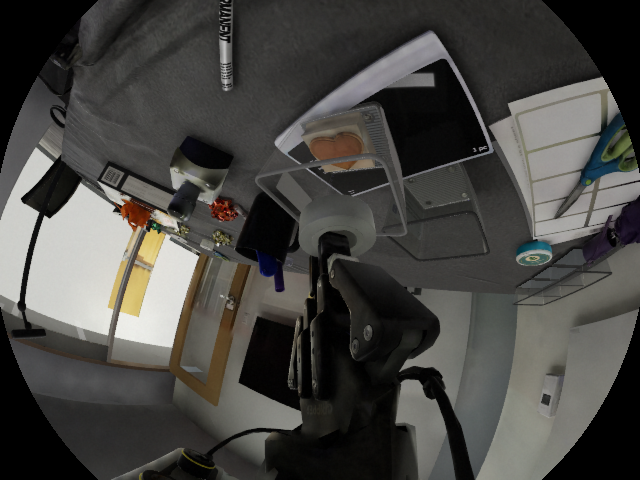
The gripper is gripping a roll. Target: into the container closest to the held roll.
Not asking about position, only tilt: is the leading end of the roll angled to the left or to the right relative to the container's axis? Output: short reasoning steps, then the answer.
Leading end at [336, 220]
10 mm back along its center line: [337, 231]
If it were straight, that would be at [333, 232]
The difference has a component of 3.1 px to the right
At about 1.4 px/mm, that's 3.1 / 1.4 = 2.2 mm
Its back end leans asin(2.2 / 10) = 13° that way, so its leading end points to the left
Answer: Left

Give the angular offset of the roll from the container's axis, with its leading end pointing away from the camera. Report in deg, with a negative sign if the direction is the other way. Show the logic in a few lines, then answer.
Leading end at [336, 220]
10 mm back along its center line: [337, 231]
If it were straight, that would be at [333, 232]
The difference has a component of 1.3 px nearer to the camera
At about 0.56 px/mm, that's 1.3 / 0.56 = 2.3 mm
Its back end leans asin(2.3 / 10) = 13° that way, so its leading end points further from the camera
Answer: 13

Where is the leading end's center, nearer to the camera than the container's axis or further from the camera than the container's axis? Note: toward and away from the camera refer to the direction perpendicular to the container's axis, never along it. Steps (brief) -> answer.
Leading end at [336, 220], container at [336, 208]
Gap along the axis ≈ 11.8 mm
Pushed straight in, it lands at [339, 206]
Its miss has a component of 2.4 px nearer to the camera
Scale that way ≈ 0.65 px/mm
Offset = 2.4 / 0.65 = 3.7 mm
Answer: Nearer

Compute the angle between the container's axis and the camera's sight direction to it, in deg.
60°
